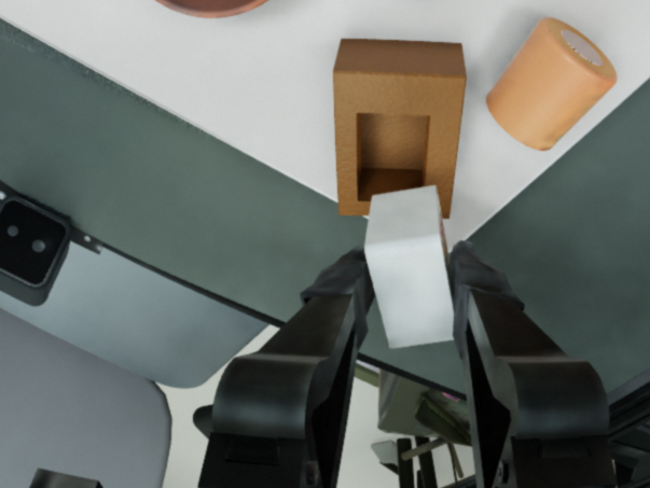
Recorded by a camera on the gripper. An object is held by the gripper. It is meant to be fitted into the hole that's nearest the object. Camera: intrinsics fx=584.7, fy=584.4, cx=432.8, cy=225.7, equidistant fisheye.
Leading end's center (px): (413, 235)
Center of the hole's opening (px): (391, 160)
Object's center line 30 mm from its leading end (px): (414, 285)
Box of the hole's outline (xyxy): [356, 112, 430, 203]
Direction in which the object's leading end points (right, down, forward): [-0.03, -0.47, 0.88]
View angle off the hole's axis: 37.3°
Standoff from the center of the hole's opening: 38 mm
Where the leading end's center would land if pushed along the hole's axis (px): (414, 167)
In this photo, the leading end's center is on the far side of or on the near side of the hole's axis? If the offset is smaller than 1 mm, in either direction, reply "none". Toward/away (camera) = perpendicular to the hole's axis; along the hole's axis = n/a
Far side
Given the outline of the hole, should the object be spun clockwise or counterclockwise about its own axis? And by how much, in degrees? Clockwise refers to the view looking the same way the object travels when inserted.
Clockwise, 13.0°
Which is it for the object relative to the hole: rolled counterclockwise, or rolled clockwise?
Counterclockwise
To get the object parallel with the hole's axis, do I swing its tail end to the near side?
No
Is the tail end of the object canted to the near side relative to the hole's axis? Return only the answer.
Yes
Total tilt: 15.7°
